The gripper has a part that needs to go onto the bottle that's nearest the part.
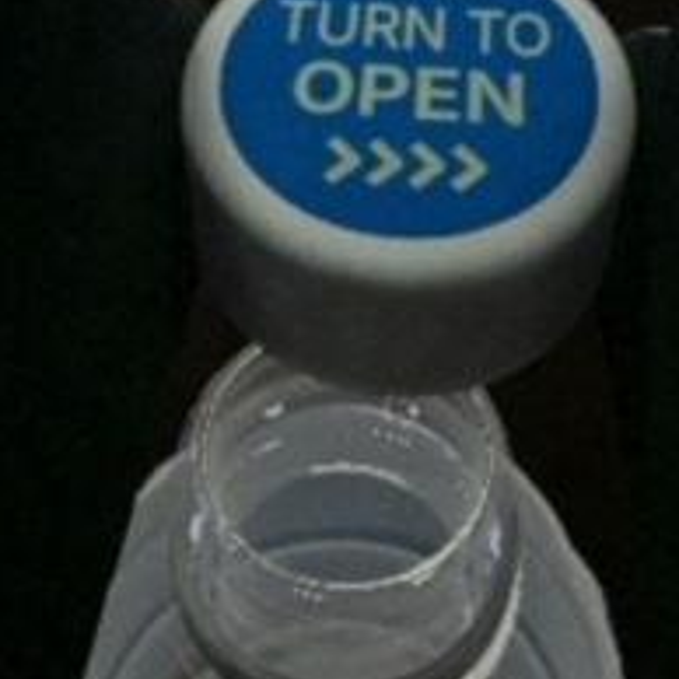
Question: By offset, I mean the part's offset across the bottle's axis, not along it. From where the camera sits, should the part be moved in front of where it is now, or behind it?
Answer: in front
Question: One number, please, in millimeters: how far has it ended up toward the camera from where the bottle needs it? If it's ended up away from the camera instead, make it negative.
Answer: -10 mm
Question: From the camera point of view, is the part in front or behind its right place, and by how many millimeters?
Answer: Behind, 10 mm
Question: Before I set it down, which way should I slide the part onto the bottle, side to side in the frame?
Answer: Left
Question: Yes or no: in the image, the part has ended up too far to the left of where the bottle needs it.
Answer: No
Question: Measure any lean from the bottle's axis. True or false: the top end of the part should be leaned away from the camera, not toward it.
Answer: True
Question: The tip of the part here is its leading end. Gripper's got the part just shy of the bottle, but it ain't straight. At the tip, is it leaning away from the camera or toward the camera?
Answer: Away
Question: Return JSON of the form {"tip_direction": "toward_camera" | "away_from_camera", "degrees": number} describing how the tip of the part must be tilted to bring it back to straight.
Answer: {"tip_direction": "toward_camera", "degrees": 5}
